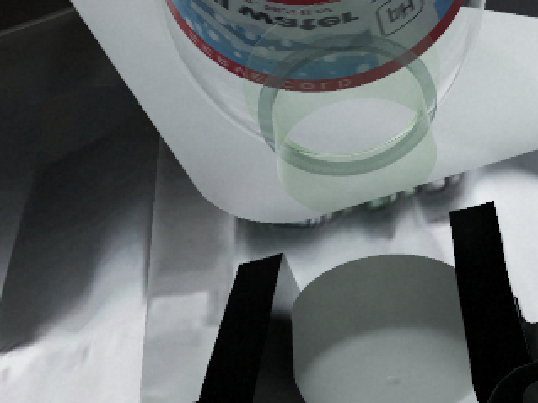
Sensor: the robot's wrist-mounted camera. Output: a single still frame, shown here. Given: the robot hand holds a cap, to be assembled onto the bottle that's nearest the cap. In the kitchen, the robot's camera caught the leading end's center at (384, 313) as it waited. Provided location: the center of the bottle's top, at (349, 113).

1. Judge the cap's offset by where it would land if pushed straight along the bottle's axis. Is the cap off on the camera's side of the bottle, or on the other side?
the other side

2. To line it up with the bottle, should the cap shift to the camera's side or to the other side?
the camera's side

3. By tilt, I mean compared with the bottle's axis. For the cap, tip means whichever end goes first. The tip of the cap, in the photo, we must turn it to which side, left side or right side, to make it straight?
left

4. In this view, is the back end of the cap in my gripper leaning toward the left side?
Yes

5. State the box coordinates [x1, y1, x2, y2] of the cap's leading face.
[290, 253, 476, 365]

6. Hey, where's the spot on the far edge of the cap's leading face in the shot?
(394, 363)

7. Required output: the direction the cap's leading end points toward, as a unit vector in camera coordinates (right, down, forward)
[-0.13, -0.68, 0.73]

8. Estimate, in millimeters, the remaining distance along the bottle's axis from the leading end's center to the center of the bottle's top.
26.8 mm

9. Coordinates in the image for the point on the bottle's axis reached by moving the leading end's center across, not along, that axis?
(373, 242)

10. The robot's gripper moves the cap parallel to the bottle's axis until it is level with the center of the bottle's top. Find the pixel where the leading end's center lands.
(361, 185)
